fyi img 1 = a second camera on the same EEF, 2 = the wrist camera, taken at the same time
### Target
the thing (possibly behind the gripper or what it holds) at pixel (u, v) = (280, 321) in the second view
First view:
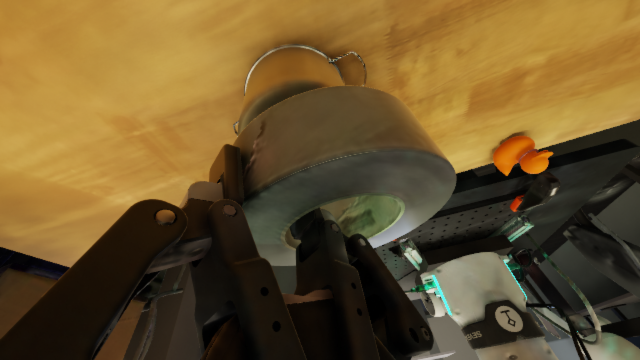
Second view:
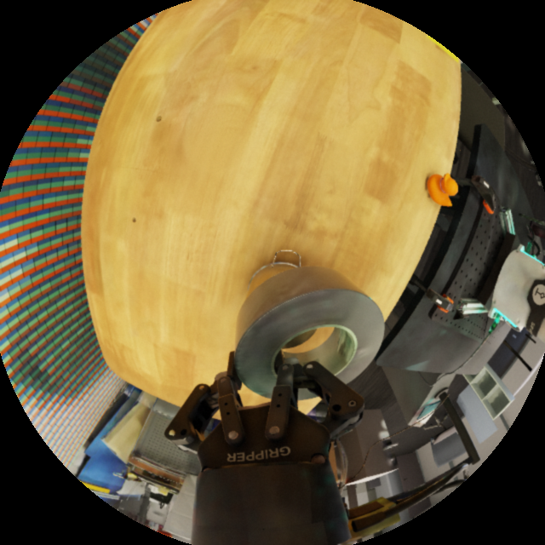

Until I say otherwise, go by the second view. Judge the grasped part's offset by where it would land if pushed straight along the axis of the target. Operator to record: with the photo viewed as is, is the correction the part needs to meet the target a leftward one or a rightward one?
Leftward

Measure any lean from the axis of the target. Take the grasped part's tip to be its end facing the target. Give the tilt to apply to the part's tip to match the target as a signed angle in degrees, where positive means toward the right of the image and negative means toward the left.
+9°

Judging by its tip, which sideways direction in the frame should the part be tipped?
Right
